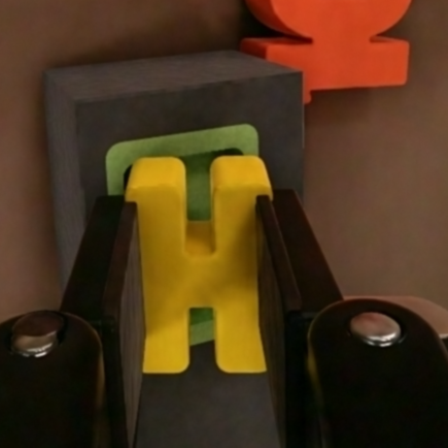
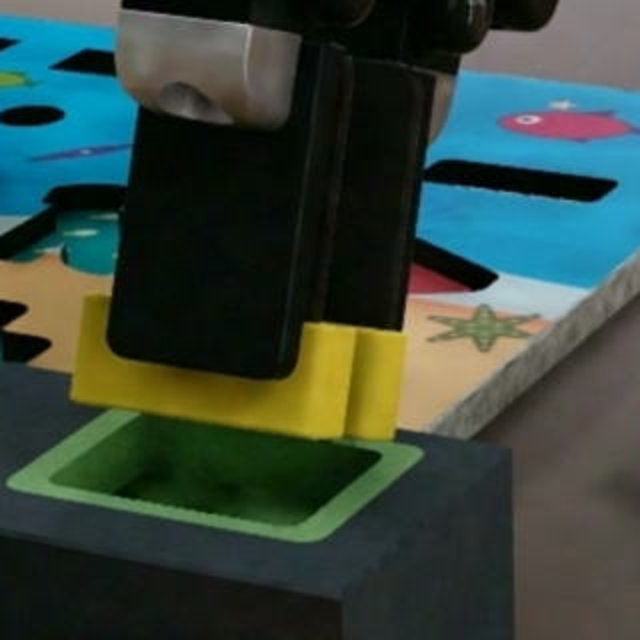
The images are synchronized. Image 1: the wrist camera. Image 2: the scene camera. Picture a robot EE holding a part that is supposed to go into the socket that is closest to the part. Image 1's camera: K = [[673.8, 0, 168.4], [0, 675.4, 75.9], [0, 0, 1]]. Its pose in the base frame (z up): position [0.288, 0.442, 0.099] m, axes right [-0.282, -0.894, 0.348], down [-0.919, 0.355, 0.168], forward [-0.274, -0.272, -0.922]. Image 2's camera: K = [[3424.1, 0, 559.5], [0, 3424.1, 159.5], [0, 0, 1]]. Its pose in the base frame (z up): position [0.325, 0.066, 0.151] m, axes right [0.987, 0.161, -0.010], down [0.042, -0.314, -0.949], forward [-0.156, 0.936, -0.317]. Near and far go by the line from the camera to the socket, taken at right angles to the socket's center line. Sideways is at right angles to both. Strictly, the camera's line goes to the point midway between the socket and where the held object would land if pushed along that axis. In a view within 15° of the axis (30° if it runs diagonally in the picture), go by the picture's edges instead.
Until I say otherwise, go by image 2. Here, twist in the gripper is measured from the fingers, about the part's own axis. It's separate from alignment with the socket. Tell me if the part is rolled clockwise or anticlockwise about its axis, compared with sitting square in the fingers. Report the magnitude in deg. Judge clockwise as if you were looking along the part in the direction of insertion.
clockwise, 2 deg

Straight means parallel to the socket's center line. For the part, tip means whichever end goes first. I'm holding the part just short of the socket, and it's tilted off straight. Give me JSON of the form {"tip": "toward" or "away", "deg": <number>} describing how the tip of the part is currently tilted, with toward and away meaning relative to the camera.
{"tip": "toward", "deg": 20}

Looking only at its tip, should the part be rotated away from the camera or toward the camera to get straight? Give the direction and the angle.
Away from the camera, 20°

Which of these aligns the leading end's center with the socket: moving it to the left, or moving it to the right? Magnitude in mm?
left, 2 mm

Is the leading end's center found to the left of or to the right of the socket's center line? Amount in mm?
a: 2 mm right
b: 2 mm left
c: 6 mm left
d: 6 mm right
a

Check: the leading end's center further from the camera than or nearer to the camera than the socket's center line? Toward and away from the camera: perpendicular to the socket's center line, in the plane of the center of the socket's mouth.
nearer

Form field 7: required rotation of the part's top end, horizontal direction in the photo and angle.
Left, 10°

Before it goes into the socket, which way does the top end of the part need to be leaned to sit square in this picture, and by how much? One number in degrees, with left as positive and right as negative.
10°

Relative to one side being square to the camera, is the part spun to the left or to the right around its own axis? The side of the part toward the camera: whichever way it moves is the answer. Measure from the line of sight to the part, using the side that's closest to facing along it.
left

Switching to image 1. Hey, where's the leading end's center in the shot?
[199, 244]

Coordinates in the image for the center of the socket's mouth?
[189, 242]

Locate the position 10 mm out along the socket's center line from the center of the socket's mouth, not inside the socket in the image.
[211, 266]

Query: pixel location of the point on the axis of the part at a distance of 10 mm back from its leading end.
[200, 273]

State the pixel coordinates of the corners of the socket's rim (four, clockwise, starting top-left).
[122, 165], [244, 145], [248, 311], [133, 340]

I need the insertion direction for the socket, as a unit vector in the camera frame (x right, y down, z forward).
[-0.35, -0.17, 0.92]

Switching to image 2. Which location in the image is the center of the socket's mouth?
[216, 467]

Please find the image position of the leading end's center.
[232, 422]

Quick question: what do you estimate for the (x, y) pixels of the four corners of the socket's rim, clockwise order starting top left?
[40, 482], [144, 410], [389, 452], [295, 529]

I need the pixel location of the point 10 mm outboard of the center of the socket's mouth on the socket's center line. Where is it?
[213, 386]

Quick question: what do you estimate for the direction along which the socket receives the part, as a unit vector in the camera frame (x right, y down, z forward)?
[0.01, 0.95, 0.32]

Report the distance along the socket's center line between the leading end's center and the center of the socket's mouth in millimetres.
6 mm

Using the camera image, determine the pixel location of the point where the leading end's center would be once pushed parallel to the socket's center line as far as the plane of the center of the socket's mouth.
[234, 469]

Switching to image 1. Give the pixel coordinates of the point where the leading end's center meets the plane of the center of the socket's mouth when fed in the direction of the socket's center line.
[187, 231]

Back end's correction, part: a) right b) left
a

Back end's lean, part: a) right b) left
b
